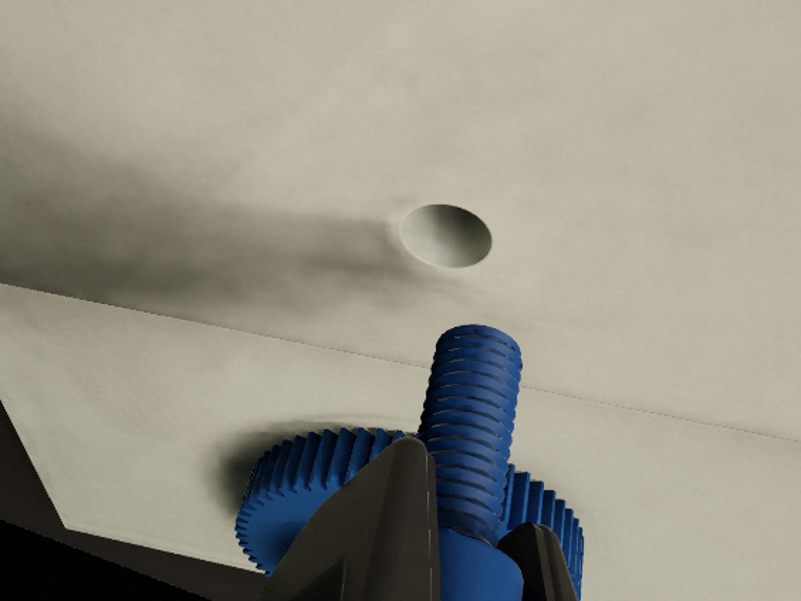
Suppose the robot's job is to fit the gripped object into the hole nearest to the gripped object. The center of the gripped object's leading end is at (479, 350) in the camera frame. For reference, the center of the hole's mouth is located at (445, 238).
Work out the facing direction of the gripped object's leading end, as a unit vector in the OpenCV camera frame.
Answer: [0.21, -0.76, 0.62]

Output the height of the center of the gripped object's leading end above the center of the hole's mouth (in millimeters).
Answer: 11 mm

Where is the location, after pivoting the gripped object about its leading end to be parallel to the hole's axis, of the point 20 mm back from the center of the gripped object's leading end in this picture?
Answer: (445, 553)

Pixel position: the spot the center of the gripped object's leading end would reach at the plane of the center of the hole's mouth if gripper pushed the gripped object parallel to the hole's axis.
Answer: (493, 265)

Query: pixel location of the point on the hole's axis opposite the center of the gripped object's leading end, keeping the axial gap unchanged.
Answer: (426, 323)

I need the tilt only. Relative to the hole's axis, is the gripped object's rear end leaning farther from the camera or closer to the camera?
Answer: farther

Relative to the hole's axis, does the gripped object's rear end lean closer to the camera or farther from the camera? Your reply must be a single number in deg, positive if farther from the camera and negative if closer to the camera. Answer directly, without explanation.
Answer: 2

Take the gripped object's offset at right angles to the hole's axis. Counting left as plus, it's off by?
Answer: -5 mm

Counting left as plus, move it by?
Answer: 5 mm

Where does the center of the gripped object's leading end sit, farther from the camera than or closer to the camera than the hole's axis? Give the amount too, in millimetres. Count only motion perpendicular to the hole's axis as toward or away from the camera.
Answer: farther, 3 mm

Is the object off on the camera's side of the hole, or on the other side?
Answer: the other side

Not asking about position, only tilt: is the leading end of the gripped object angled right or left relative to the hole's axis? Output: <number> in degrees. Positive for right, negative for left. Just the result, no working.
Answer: 0

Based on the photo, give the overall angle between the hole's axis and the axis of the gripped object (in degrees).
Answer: 2°
